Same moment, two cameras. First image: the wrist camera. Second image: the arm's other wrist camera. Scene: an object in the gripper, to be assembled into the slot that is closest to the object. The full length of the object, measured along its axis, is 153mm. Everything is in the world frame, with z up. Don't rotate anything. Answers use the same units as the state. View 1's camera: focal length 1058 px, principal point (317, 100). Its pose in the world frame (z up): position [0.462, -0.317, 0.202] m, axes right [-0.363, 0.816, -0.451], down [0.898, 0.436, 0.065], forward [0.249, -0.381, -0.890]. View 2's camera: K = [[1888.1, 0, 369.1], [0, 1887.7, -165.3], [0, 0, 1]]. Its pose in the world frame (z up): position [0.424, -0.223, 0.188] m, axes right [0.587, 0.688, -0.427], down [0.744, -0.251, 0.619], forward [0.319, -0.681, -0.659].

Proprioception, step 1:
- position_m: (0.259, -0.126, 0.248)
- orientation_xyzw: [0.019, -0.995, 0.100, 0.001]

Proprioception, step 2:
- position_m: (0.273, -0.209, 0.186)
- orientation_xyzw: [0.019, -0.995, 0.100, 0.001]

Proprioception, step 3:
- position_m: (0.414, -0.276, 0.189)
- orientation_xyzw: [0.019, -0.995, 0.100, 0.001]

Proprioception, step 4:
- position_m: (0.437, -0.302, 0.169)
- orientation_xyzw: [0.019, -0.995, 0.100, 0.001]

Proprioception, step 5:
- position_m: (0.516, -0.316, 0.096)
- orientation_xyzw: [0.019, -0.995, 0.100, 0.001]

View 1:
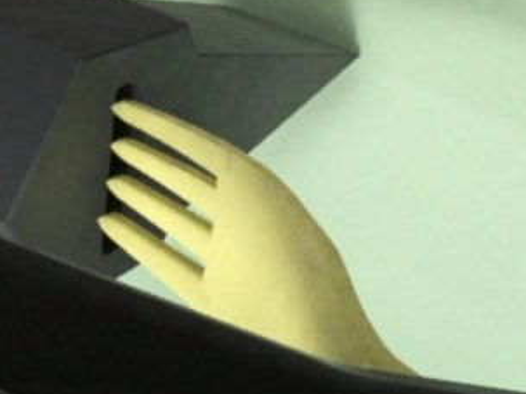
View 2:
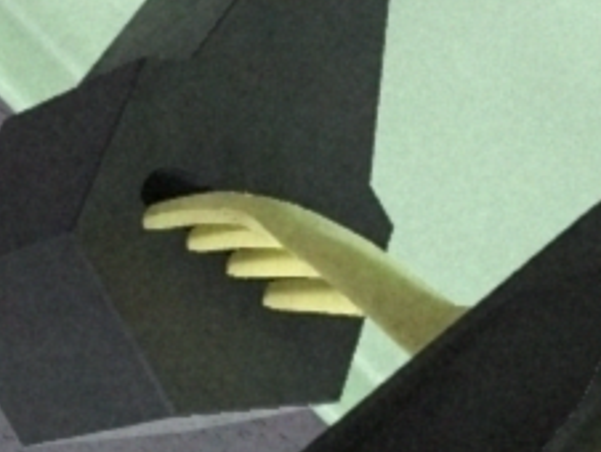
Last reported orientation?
[0.019, -0.995, 0.100, 0.001]
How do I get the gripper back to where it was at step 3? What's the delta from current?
(-0.102, 0.040, 0.093)
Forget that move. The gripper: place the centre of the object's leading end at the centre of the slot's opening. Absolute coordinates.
(0.519, -0.318, 0.089)
